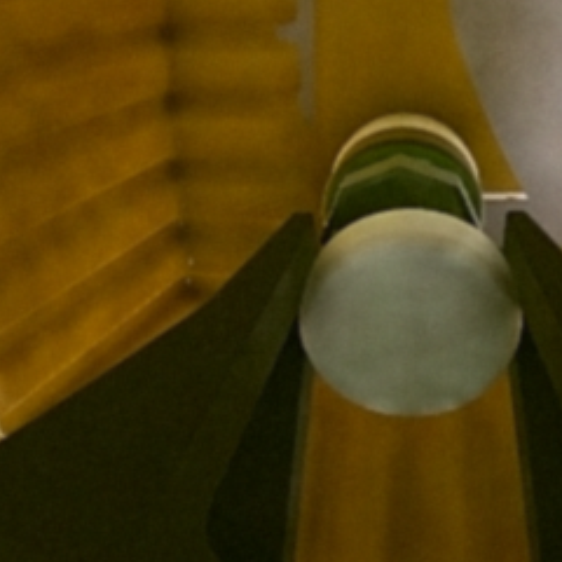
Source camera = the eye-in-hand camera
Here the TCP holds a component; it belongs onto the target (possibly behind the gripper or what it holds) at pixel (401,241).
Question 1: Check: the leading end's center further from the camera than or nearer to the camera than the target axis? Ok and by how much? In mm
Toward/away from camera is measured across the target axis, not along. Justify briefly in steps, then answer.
Leading end at (410, 303), target at (401, 241)
Gap along the axis ≈ 11.4 mm
Pushed straight on, it lands at (411, 270)
Its miss has a component of 28.2 px further from the camera
Scale that way ≈ 5.21 px/mm
Offset = 28.2 / 5.21 = 5.4 mm
=> 5.4 mm further
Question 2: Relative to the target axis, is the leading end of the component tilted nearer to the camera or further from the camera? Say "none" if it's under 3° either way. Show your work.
If it were straight, the component would be seen about 31° from end-on
It's seen about 30° from end-on
Its back end leans 31 - 30 = 1° nearer to the camera, so its leading end points further from the camera
=> none
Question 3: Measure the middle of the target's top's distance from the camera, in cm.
11.4 cm
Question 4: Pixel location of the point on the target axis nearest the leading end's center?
(400, 273)
